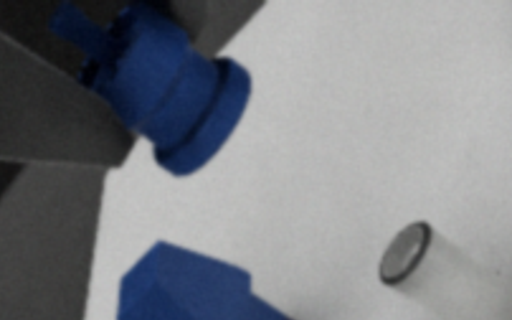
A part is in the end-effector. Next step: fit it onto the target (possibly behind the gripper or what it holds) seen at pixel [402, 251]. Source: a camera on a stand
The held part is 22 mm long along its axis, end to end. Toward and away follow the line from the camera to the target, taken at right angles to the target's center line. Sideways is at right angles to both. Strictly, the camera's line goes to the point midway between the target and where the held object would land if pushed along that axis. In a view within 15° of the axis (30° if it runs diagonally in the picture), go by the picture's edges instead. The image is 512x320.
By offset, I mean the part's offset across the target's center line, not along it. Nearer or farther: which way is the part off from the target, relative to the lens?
Farther
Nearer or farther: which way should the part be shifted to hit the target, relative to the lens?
Nearer
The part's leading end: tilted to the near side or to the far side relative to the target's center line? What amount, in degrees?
0.8 degrees to the far side
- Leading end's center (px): (213, 125)
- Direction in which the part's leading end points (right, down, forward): [0.79, 0.47, 0.40]
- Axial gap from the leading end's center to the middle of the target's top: 2.5 cm
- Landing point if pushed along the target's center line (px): (377, 240)
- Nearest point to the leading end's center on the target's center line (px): (234, 133)
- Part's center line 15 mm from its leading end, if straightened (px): (107, 51)
